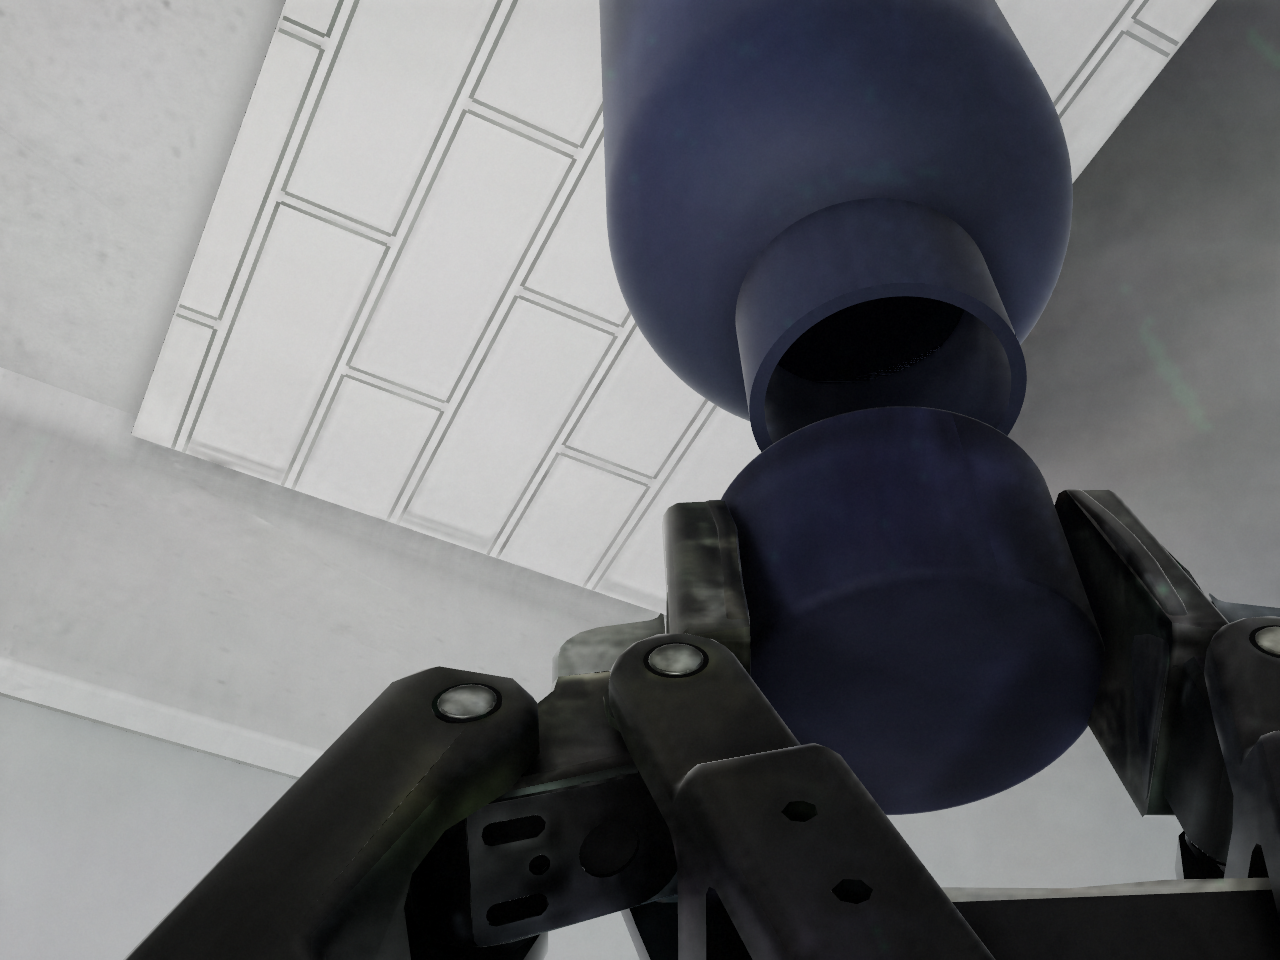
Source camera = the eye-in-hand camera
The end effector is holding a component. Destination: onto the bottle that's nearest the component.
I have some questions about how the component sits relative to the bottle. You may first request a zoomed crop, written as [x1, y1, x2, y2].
[520, 240, 1180, 900]
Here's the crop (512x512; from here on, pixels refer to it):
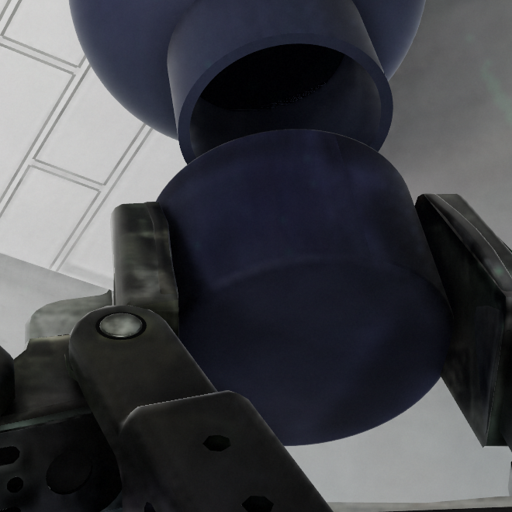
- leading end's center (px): (277, 228)
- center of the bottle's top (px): (284, 124)
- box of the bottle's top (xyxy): [178, 33, 392, 204]
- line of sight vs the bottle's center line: 39°
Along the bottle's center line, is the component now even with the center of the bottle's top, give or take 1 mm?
no
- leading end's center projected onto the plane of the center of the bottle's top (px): (259, 154)
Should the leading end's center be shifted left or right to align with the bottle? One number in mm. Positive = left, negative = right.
-5
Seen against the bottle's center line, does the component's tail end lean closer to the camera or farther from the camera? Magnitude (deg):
1° farther
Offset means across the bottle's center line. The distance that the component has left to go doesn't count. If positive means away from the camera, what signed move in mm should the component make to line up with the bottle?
-5 mm
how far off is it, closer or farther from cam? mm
farther, 5 mm
